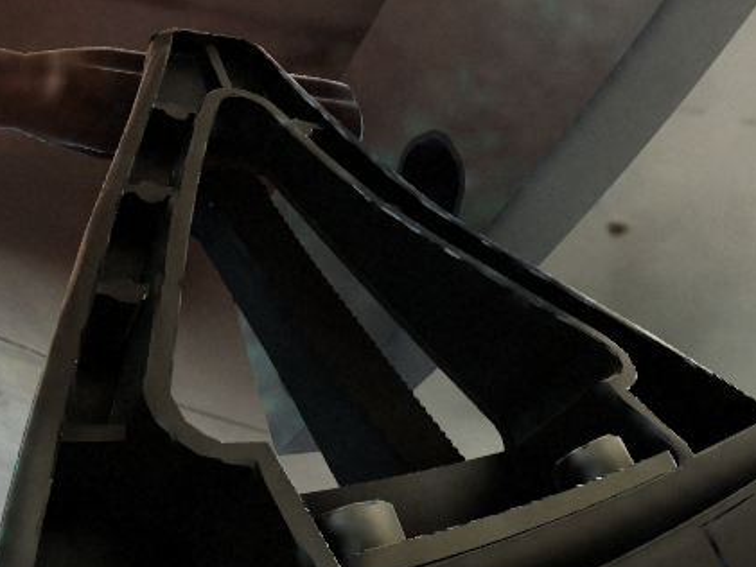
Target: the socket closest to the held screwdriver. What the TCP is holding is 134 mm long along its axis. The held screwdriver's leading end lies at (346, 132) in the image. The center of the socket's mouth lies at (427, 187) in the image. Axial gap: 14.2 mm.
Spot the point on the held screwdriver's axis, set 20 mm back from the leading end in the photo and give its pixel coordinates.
(216, 117)
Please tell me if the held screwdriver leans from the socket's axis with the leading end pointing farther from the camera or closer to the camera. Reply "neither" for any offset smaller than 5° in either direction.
neither
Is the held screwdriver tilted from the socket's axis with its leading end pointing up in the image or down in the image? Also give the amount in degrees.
1° up
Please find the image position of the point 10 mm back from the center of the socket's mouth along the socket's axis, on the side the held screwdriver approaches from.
(372, 183)
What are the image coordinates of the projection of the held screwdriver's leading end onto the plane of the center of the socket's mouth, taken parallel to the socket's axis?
(424, 142)
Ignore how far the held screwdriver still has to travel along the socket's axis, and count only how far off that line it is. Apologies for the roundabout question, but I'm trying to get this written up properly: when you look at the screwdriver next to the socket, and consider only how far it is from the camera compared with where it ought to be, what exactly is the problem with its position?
It's too far from the camera
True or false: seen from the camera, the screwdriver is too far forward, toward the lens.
False
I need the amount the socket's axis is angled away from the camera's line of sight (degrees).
52
